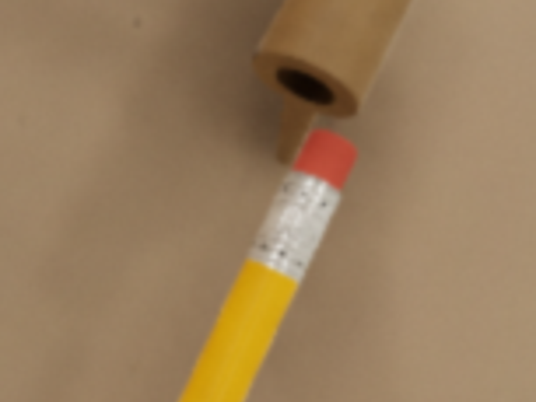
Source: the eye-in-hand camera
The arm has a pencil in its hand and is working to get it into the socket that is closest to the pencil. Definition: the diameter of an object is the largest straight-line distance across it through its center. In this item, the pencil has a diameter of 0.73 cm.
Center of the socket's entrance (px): [305, 86]
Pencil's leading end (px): [335, 141]
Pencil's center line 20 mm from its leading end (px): [266, 284]
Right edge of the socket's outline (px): [335, 101]
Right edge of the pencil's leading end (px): [358, 152]
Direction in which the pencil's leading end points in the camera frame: [0.42, -0.90, 0.06]
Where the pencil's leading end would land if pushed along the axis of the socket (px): [355, 100]
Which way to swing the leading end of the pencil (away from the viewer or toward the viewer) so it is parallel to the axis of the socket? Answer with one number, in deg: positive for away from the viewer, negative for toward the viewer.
-0.5
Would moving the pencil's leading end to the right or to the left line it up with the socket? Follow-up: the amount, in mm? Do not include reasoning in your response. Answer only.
7 mm left
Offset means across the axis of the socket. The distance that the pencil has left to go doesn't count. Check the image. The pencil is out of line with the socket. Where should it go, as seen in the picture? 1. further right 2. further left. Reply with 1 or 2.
2
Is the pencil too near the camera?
Yes
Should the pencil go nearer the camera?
No
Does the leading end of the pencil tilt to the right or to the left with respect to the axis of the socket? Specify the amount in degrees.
0.3 degrees left
